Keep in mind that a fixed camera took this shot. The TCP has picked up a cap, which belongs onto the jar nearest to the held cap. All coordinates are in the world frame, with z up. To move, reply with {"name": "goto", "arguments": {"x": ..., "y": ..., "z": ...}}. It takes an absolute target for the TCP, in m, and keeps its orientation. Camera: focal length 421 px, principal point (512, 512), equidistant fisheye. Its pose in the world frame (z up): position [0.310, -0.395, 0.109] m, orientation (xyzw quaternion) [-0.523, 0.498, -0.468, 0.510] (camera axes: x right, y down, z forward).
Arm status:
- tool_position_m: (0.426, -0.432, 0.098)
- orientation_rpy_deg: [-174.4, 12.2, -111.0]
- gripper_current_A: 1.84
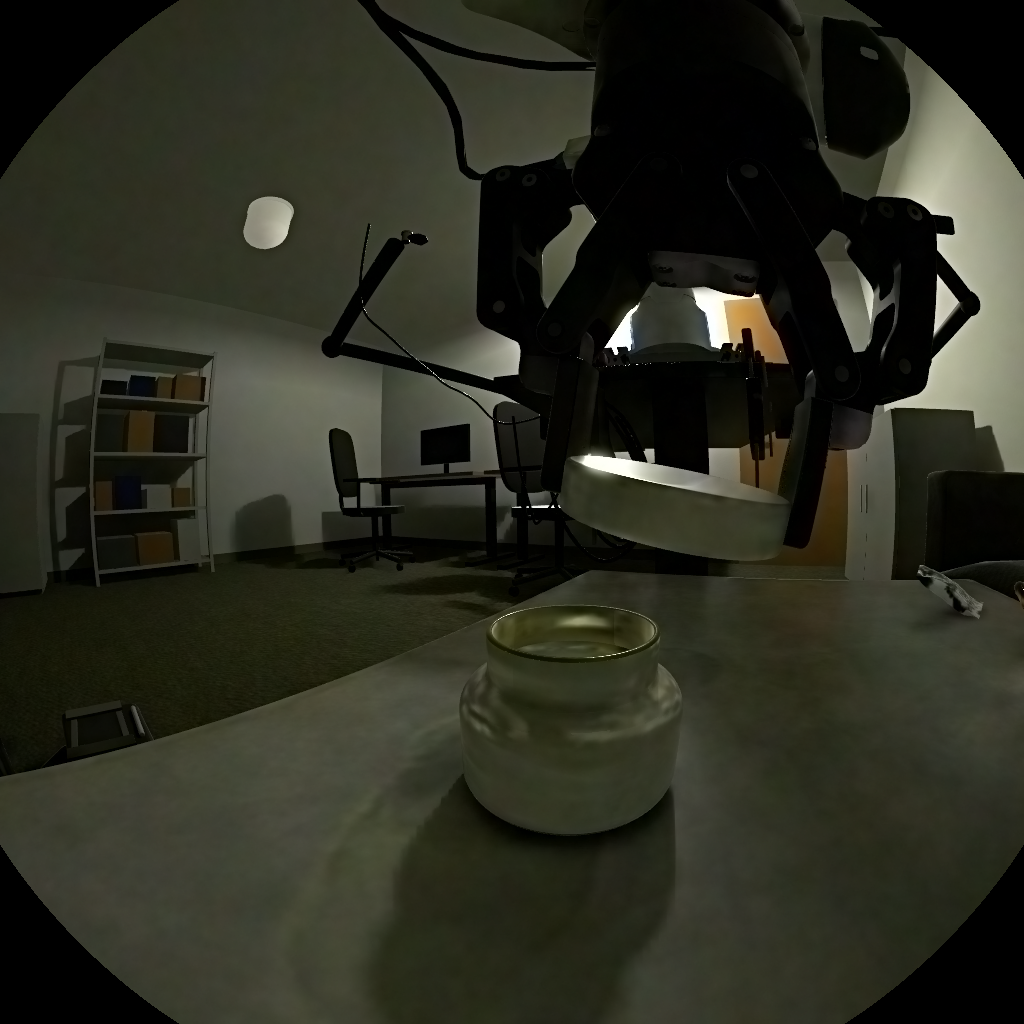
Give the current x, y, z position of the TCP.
(0.426, -0.432, 0.098)

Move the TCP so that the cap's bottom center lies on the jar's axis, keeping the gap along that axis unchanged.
{"name": "goto", "arguments": {"x": 0.450, "y": -0.406, "z": 0.098}}

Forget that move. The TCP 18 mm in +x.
{"name": "goto", "arguments": {"x": 0.444, "y": -0.432, "z": 0.098}}
